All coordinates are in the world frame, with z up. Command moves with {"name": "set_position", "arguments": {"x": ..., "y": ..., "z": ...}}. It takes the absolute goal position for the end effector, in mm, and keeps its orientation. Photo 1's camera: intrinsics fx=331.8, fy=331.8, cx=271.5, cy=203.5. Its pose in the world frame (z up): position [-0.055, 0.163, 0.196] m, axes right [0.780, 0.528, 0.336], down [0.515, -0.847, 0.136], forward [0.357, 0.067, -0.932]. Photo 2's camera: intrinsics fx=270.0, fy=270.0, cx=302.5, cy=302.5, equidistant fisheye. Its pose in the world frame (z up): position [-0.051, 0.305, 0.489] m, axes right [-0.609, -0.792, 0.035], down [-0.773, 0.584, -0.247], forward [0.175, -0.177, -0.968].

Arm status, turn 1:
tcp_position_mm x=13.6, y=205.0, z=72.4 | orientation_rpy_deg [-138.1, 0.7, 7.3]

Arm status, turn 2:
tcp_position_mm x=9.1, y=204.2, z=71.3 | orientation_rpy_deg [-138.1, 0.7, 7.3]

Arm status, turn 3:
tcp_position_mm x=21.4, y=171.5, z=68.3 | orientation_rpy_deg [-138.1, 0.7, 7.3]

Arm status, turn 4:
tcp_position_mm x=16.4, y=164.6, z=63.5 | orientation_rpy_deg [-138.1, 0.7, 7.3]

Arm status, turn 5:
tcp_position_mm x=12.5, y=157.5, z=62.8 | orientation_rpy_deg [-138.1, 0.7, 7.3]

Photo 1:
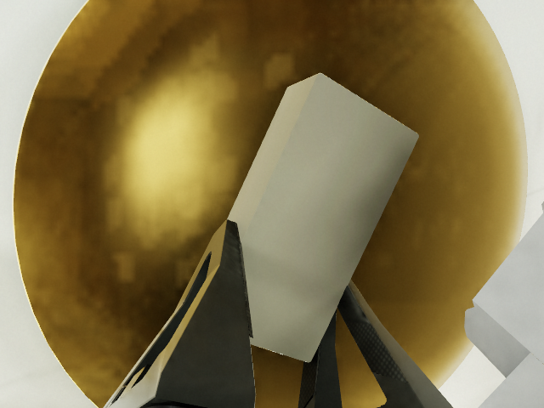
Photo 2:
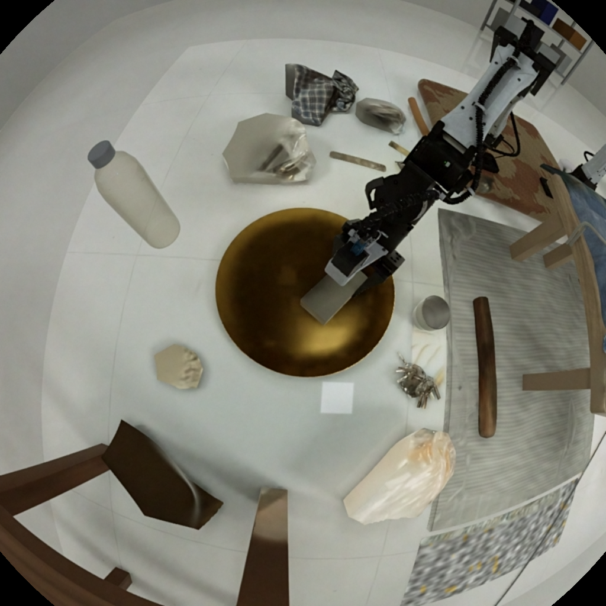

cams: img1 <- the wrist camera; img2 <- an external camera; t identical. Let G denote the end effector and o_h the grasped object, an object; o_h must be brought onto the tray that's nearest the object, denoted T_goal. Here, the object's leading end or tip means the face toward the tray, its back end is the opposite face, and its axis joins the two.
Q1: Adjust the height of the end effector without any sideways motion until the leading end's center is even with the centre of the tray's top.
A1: {"name": "set_position", "arguments": {"x": 12.5, "y": 157.5, "z": 60.5}}
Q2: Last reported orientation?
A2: [-138.1, 0.7, 7.3]
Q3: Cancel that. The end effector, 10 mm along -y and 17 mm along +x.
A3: {"name": "set_position", "arguments": {"x": 29.5, "y": 147.5, "z": 62.8}}
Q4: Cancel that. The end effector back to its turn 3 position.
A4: {"name": "set_position", "arguments": {"x": 21.4, "y": 171.5, "z": 68.3}}
